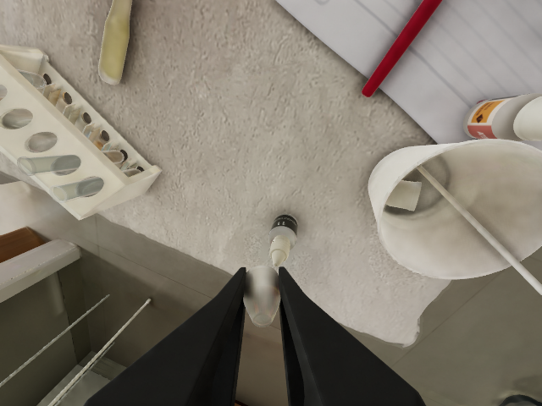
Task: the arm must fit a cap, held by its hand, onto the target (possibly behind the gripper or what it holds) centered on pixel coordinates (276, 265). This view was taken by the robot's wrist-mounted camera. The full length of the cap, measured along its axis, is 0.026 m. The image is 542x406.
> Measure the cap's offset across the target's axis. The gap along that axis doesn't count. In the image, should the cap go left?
No
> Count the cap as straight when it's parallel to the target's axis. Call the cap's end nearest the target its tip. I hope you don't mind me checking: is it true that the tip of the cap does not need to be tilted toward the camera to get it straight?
No
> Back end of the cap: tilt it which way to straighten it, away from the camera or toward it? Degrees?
Away from the camera, 4°
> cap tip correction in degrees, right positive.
15
